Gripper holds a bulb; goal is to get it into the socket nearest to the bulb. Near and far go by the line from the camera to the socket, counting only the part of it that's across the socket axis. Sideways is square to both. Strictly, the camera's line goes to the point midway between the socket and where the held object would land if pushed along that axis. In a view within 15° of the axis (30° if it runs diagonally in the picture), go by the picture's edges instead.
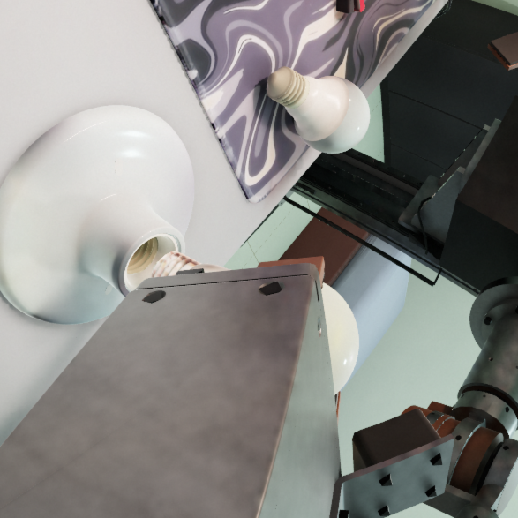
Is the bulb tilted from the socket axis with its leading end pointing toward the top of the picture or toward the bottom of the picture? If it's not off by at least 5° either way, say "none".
Down
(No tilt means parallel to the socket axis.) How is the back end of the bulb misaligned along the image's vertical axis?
Tilted up
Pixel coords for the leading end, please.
(157, 268)
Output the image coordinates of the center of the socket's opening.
(153, 265)
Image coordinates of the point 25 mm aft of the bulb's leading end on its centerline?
(192, 288)
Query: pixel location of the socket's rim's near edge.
(135, 250)
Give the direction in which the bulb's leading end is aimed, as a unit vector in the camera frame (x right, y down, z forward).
[-0.74, -0.40, 0.55]
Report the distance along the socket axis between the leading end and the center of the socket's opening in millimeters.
2.8 mm
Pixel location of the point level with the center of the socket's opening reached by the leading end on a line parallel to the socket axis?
(154, 265)
